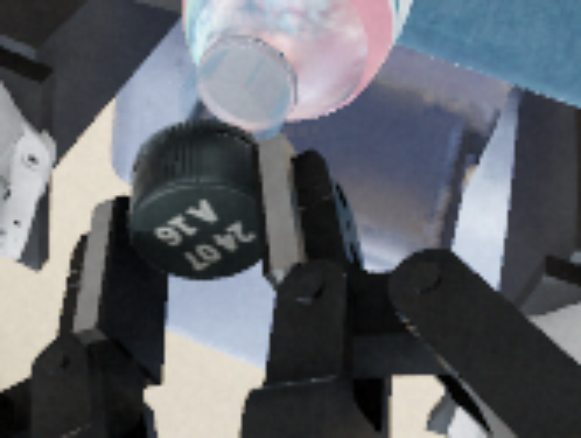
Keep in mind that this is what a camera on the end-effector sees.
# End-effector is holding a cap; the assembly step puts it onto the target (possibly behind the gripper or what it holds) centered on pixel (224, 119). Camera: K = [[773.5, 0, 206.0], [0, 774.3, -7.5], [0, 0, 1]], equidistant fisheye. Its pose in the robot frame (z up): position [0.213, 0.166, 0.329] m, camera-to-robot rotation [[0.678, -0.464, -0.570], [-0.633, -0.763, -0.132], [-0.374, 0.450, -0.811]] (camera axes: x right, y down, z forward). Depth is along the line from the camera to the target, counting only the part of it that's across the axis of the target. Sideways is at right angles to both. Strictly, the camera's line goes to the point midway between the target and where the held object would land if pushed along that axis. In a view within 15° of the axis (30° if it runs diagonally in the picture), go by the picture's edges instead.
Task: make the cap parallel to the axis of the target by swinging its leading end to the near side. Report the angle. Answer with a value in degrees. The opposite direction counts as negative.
10
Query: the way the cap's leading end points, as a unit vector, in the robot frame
[-0.29, 0.24, -0.93]
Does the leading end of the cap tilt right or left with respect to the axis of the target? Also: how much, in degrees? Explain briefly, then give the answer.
Leading end at [202, 174]
10 mm back along its center line: [202, 206]
If it were straight, that would be at [184, 204]
The difference has a component of 16.3 px right
At about 4.79 px/mm, that's 16.3 / 4.79 = 3.4 mm
Its tail end leans asin(3.4 / 10) = 20° that way, so its leading end points left
=> 20 deg left
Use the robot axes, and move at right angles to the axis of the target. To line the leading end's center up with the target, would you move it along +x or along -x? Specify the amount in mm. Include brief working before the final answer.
Move right ≈ -2.3 mm, along [0.41, -0.91, 0.00]
Move to the far side ≈ 0.5 mm, along [-0.91, -0.41, 0.00]
x: -2.3 × 0.41 + 0.5 × -0.91 = -1.4 mm
=> 1.4 mm -x
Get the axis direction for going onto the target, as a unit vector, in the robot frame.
[0.00, 0.00, -1.00]
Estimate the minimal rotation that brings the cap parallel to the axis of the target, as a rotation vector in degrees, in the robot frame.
[-14, -17, 0]
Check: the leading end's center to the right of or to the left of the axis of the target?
Right
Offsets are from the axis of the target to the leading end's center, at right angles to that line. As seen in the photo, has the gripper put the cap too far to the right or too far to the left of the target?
It has put it too far to the right.
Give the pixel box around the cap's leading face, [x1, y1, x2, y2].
[131, 118, 273, 224]
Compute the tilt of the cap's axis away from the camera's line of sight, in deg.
41
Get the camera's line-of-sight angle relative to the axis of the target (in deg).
43
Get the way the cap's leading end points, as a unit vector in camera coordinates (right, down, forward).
[0.00, -0.47, 0.88]
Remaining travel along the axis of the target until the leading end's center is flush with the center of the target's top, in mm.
19.4 mm
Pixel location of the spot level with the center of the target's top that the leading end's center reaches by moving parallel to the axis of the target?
[233, 123]
